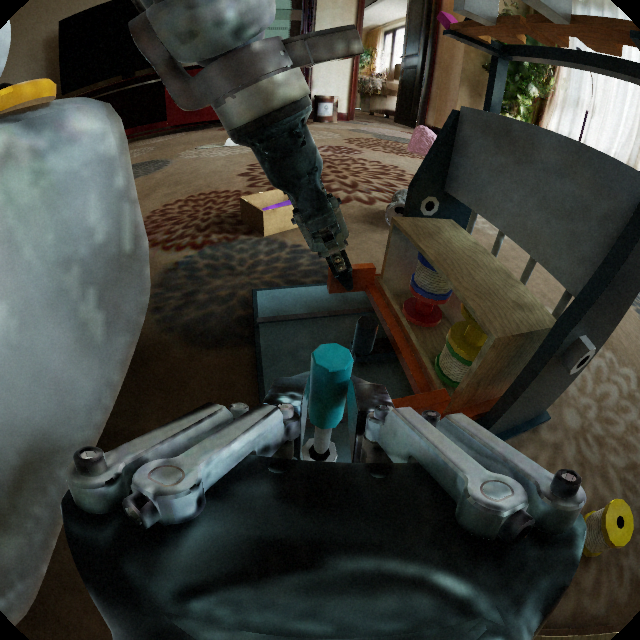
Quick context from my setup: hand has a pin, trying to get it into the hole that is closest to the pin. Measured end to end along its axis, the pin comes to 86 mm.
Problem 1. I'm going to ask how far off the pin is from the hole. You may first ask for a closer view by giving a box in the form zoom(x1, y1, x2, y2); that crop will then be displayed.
zoom(260, 380, 360, 480)
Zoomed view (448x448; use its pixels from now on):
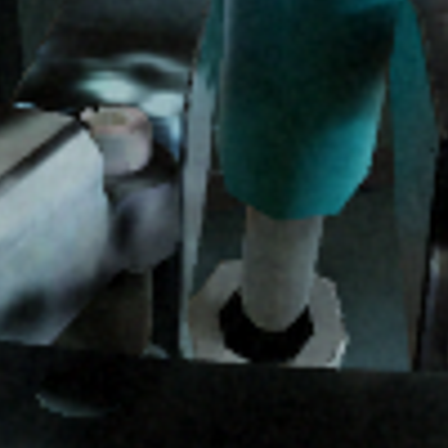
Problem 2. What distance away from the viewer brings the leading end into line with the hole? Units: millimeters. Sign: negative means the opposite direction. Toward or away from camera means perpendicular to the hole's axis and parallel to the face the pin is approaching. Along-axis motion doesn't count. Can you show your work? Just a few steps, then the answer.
Leading end at (271, 315), hole at (266, 323)
Gap along the axis ≈ 2.0 mm
Pushed straight in, it lands at (270, 320)
Its miss has a component of 2.8 px away from the viewer
Scale that way ≈ 6.24 px/mm
Offset = 2.8 / 6.24 = 0.4 mm
So: -0.4
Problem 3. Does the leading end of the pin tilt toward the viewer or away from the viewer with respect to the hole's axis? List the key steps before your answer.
If it were straight, the pin would be seen about 23° from end-on
It's seen about 28° from end-on
Its tail end leans 28 - 23 = 5° away from the viewer, so its leading end points toward the viewer
So: toward
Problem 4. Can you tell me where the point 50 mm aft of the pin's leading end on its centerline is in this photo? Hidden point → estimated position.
(297, 114)
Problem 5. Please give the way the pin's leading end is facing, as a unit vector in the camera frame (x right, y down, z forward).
[-0.06, 0.79, 0.61]
